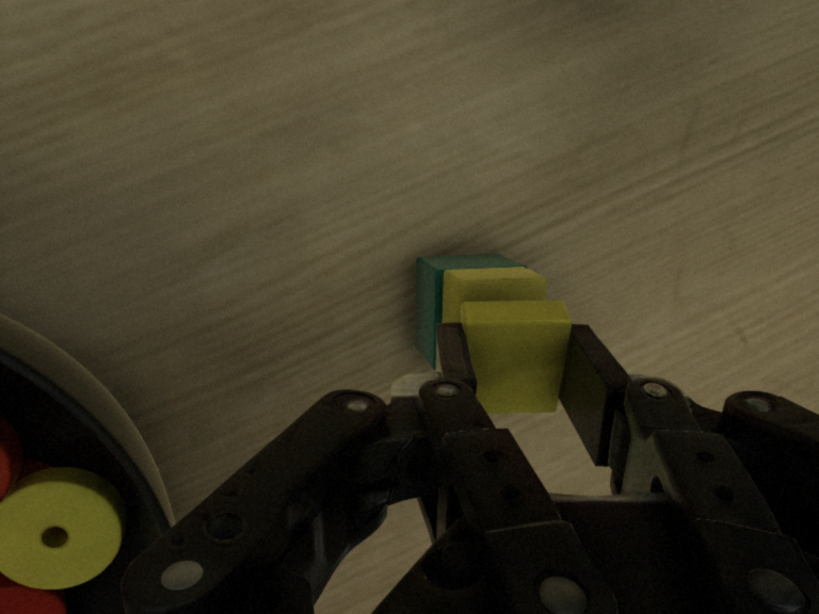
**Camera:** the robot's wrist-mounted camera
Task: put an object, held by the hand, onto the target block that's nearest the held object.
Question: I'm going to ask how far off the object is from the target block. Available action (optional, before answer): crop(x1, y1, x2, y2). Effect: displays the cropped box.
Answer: crop(380, 210, 600, 430)
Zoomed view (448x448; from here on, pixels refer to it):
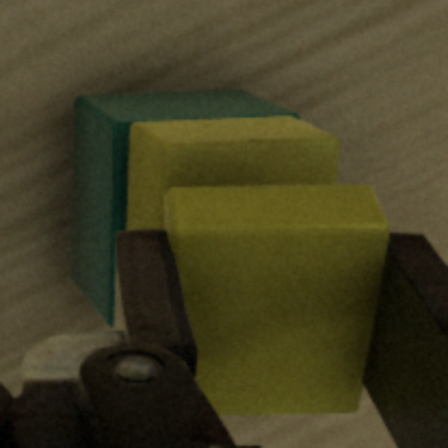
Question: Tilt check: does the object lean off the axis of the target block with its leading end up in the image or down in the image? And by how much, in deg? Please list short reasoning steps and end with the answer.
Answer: Leading end at (258, 279)
10 mm back along its center line: (270, 323)
If it were straight, that would be at (289, 302)
The difference has a component of 21.3 px down in the image
At about 7.04 px/mm, that's 21.3 / 7.04 = 3.0 mm
Its tail end leans asin(3.0 / 10) = 17° that way, so its leading end points up in the image
Answer: up, 17 degrees
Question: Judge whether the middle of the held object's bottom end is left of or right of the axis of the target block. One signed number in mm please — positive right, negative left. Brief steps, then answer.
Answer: Leading end at (258, 279), target block at (249, 247)
Gap along the axis ≈ 9.0 mm
Pushed straight on, it lands at (233, 259)
Its miss has a component of 15.6 px left
Scale that way ≈ 6.29 px/mm
Offset = 15.6 / 6.29 = 2.5 mm
Answer: -2.5
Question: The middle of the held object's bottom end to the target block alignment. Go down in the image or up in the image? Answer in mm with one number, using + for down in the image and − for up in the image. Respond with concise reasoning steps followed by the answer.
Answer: Leading end at (258, 279), target block at (249, 247)
Gap along the axis ≈ 9.0 mm
Pushed straight on, it lands at (233, 259)
Its miss has a component of 10.6 px down in the image
Scale that way ≈ 6.46 px/mm
Offset = 10.6 / 6.46 = 1.6 mm
Answer: -1.6
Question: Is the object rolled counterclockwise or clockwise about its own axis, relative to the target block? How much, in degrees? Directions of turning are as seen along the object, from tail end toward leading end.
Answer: counterclockwise, 4 degrees
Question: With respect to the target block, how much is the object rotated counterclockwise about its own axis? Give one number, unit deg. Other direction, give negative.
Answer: 4
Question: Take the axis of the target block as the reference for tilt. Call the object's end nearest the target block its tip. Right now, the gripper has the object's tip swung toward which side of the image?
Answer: Right
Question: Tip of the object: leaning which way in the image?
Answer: Right
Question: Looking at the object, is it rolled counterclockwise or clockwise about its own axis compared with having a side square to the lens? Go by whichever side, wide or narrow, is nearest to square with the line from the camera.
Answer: clockwise
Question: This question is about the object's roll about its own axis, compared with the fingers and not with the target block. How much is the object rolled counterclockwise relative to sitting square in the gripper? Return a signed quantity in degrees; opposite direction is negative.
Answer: 1
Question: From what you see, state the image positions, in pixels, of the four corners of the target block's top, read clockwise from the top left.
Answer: (164, 143), (344, 135), (328, 342), (155, 358)
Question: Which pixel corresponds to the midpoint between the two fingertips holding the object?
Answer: (262, 295)
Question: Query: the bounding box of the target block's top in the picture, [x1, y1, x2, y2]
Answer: [155, 135, 344, 358]
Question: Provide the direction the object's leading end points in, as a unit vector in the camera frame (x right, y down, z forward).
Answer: [-0.03, -0.55, 0.84]
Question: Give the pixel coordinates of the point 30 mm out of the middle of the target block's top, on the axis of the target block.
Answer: (345, 318)
